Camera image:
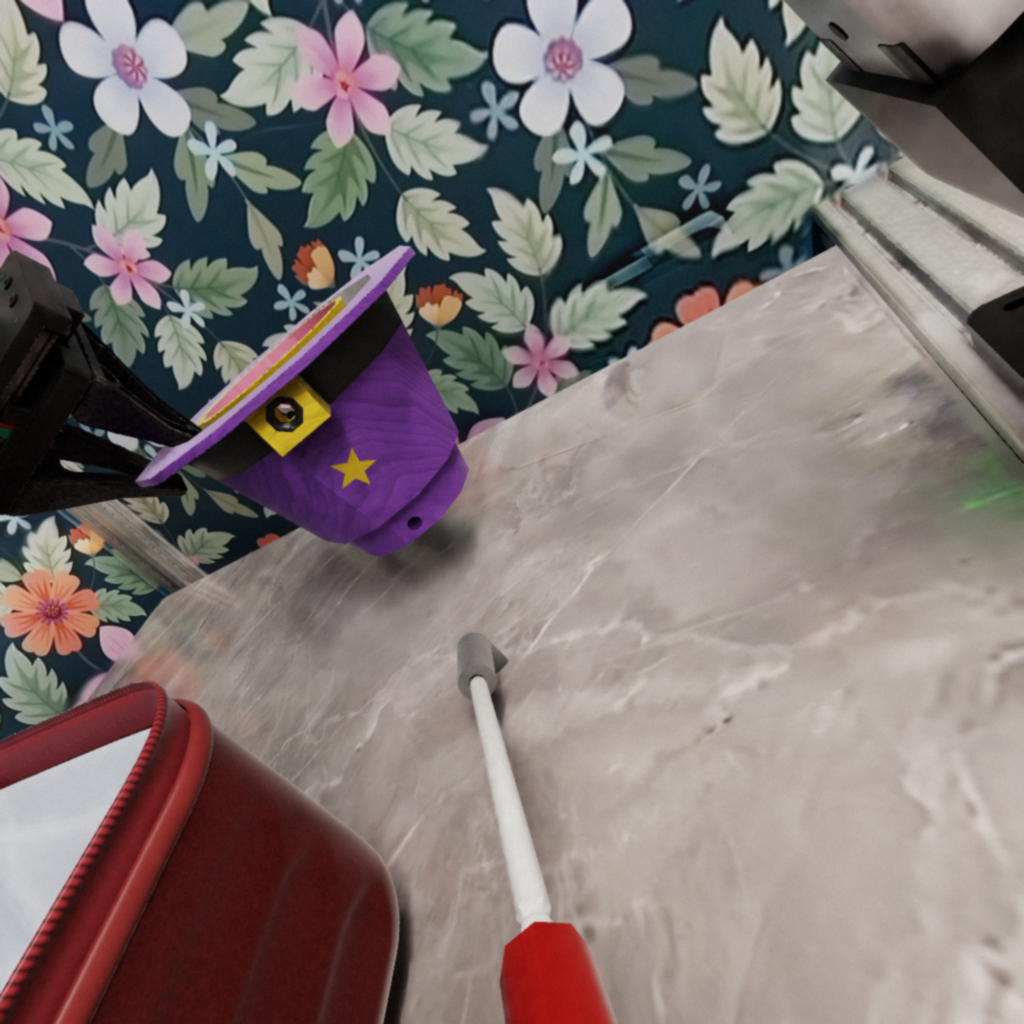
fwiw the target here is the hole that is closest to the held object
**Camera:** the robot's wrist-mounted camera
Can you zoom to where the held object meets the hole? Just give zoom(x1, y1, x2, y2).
zoom(420, 630, 520, 730)
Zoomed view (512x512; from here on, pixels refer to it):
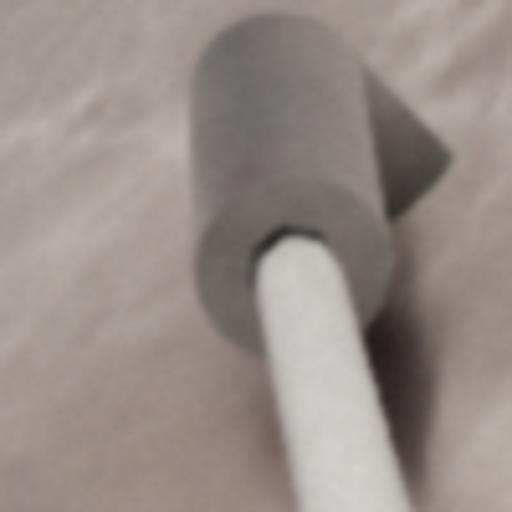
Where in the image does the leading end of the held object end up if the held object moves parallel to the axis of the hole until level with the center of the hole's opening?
(289, 237)
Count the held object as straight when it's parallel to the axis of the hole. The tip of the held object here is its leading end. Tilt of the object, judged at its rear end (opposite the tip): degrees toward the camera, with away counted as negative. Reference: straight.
7°
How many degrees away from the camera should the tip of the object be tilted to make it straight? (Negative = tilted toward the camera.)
-7°
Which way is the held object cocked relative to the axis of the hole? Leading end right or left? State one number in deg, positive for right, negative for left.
-3
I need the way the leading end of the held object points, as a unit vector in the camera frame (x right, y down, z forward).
[-0.13, -0.04, 0.99]
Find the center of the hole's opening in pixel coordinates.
(293, 269)
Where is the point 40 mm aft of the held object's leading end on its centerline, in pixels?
(335, 434)
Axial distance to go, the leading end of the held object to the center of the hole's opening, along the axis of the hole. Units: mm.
2.0 mm
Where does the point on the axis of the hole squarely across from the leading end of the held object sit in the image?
(294, 280)
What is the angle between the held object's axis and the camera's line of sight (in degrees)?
17°
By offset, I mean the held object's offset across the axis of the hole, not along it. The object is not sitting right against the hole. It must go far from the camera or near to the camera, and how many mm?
Far from the camera, by 2.6 mm.
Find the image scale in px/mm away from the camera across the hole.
12.4
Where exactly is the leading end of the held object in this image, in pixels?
(290, 248)
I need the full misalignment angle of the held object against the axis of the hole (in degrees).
7°
